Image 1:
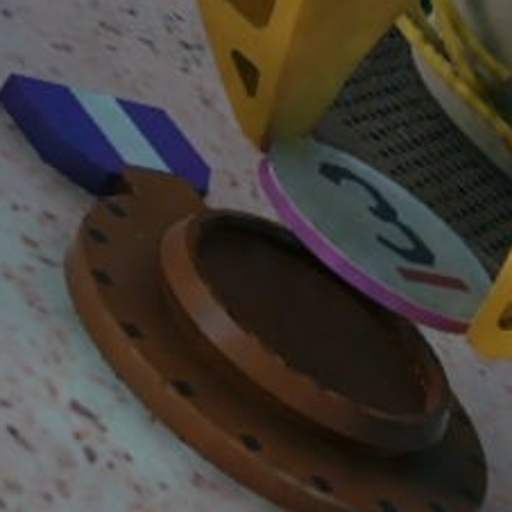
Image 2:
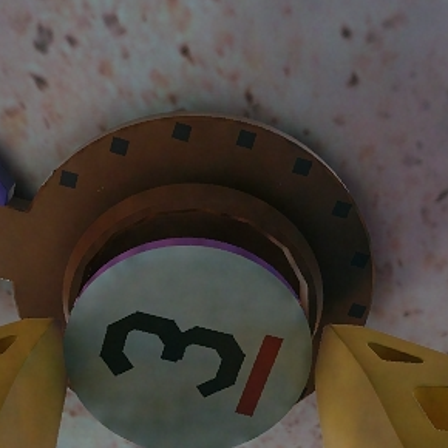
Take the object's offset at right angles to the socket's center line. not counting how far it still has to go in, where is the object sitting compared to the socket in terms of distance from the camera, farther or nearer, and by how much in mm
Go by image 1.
farther, 2.3 mm
